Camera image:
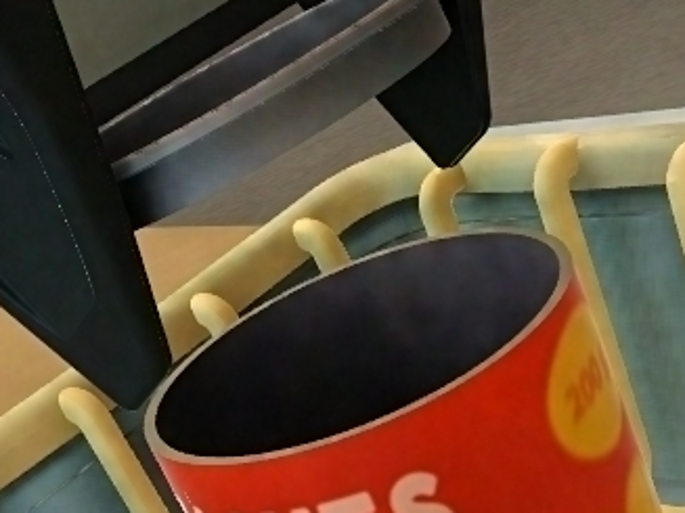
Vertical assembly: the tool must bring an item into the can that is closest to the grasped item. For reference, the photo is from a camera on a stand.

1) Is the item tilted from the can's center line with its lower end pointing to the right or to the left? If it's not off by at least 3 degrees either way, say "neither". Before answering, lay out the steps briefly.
Lower end at [252, 137]
10 mm back along its center line: [214, 69]
If it were straight, that would be at [221, 67]
The difference has a component of 7.4 px to the left
At about 7.83 px/mm, that's 7.4 / 7.83 = 0.9 mm
Its back end leans asin(0.9 / 10) = 5° that way, so its lower end points to the right
Answer: Right

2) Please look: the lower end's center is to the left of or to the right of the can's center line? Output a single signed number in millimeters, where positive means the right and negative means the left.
-1.6

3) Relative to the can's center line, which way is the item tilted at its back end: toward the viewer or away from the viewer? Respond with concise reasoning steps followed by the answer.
If it were straight, the item would be seen about 76° from end-on
It's seen about 83° from end-on
Its back end leans 83 - 76 = 7° away from the viewer, so its lower end points toward the viewer
Answer: Away

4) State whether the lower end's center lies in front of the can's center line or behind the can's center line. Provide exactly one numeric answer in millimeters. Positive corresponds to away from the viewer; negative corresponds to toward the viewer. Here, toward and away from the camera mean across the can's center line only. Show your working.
Lower end at [252, 137], can at [354, 340]
Gap along the axis ≈ 30.5 mm
Pushed straight in, it lands at [340, 338]
Its miss has a component of 6.5 px away from the viewer
Scale that way ≈ 2.63 px/mm
Offset = 6.5 / 2.63 = 2.5 mm
Answer: +2.5

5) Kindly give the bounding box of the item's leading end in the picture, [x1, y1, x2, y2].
[60, 26, 451, 253]
